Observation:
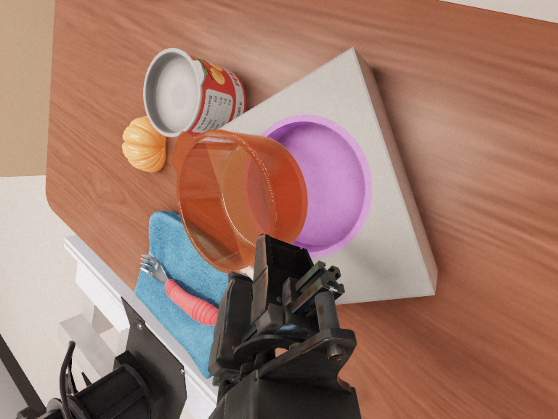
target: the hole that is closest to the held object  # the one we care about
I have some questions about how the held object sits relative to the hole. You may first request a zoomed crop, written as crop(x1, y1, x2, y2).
crop(110, 70, 410, 370)
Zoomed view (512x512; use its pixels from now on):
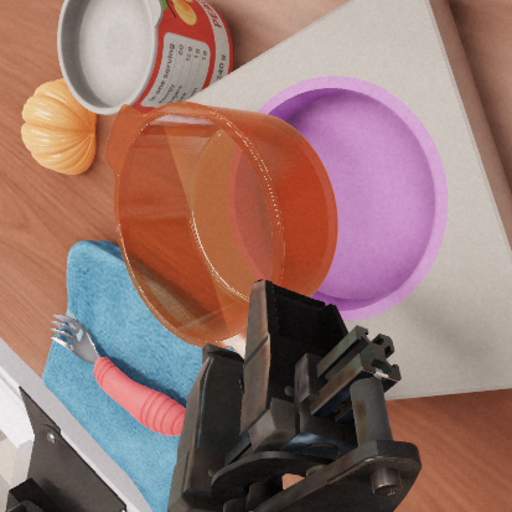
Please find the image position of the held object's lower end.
(256, 214)
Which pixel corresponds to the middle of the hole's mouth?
(323, 203)
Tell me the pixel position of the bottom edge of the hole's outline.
(343, 310)
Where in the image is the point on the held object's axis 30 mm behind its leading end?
(201, 226)
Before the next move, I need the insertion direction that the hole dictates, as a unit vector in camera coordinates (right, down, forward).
[0.51, -0.15, 0.85]
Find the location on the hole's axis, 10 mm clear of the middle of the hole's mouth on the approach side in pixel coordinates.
(311, 205)
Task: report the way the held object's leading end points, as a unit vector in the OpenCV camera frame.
[0.62, -0.18, 0.77]
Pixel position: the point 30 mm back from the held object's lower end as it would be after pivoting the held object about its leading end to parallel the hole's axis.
(209, 223)
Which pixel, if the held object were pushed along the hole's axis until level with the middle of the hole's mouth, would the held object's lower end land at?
(264, 213)
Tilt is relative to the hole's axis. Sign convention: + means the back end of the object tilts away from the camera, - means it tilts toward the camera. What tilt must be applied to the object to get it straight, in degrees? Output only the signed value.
-8
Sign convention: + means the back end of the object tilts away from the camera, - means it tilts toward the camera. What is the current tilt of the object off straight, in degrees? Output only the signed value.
+8
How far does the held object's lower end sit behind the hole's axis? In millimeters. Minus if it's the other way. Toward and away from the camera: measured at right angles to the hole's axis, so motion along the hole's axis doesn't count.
28.1
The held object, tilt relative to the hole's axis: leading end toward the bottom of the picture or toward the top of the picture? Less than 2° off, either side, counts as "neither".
neither
